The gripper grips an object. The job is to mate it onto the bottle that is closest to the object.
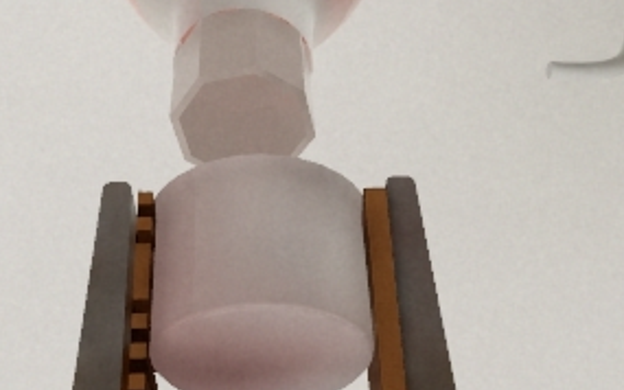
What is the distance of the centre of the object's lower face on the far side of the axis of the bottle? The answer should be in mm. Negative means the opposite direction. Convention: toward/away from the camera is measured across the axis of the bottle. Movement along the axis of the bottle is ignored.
-2.1
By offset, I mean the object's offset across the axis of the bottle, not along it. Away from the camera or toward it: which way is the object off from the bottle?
toward
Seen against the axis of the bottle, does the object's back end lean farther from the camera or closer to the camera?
farther
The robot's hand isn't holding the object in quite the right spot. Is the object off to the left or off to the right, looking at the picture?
It's off to the right.
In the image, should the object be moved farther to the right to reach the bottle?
No
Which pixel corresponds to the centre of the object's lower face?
(258, 221)
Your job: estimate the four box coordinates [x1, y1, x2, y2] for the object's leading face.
[149, 154, 367, 277]
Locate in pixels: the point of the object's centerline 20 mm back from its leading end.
(261, 346)
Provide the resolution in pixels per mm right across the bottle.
6.0
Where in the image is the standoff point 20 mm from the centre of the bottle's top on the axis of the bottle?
(242, 205)
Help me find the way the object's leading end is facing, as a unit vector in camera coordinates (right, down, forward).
[-0.01, -0.79, 0.61]
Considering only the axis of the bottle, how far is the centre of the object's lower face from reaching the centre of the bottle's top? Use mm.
25.8 mm
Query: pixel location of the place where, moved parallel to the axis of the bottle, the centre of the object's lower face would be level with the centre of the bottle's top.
(256, 115)
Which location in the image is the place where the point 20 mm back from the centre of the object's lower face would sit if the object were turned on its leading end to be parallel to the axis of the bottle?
(260, 325)
